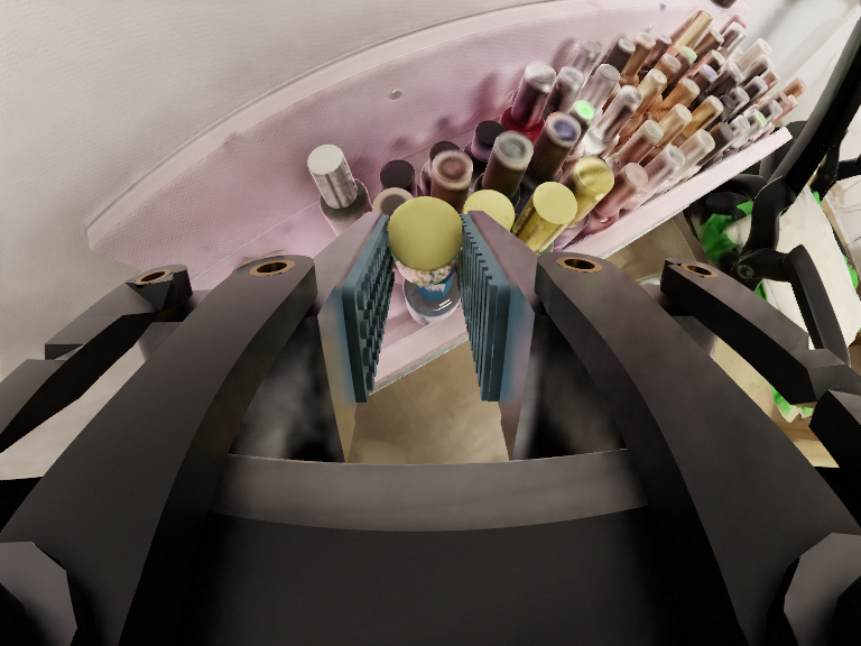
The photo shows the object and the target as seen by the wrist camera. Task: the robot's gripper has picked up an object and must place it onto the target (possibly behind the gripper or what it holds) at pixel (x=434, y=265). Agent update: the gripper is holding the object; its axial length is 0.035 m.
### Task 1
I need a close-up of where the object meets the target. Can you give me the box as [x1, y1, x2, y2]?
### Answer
[350, 180, 500, 330]
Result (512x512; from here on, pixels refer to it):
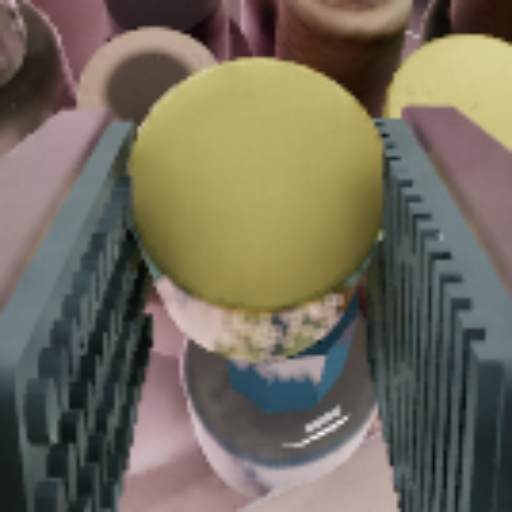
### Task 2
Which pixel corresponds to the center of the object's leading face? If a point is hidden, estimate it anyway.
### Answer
(256, 261)
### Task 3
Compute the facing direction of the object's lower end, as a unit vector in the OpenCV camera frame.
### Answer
[-0.02, 0.00, 1.00]
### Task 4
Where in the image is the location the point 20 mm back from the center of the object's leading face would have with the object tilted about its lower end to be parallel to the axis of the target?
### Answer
(255, 194)
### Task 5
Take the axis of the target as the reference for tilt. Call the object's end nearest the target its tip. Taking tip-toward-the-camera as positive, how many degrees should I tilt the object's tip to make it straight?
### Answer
7 degrees
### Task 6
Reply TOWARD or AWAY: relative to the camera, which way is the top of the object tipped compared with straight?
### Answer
TOWARD
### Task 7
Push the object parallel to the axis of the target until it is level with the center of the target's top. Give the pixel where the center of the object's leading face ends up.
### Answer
(256, 291)
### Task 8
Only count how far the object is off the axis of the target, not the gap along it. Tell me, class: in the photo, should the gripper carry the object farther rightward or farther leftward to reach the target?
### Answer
It should carry it farther rightward.
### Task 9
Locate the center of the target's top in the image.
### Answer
(288, 293)
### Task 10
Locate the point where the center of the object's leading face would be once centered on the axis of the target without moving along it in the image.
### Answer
(290, 263)
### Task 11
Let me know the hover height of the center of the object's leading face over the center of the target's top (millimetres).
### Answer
11.1
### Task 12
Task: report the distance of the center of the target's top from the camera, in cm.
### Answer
14.4 cm
